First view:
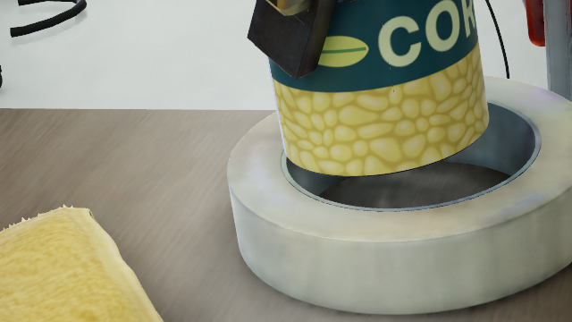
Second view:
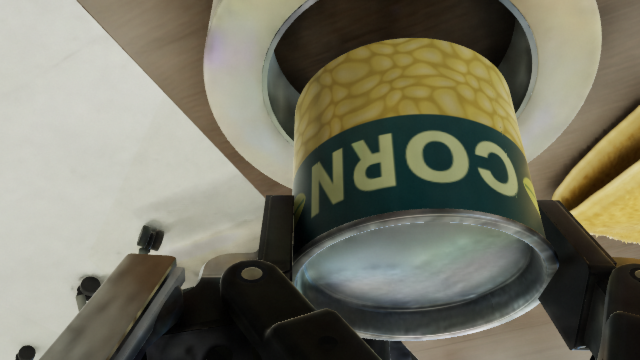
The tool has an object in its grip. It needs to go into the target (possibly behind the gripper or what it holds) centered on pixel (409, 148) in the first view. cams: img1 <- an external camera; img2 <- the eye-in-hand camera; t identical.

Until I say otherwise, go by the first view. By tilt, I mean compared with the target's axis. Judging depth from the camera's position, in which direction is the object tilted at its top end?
Away from the camera's position

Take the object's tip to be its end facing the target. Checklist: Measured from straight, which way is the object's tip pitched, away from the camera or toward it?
The tip is pitched 2.6° toward the camera.

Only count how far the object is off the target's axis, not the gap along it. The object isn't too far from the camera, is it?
Yes, it is.

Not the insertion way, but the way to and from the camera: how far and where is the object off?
4 mm too far from the camera

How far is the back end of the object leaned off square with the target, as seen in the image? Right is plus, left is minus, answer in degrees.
-3.1°

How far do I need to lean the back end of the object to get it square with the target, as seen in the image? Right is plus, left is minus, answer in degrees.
3.1°

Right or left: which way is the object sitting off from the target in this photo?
left
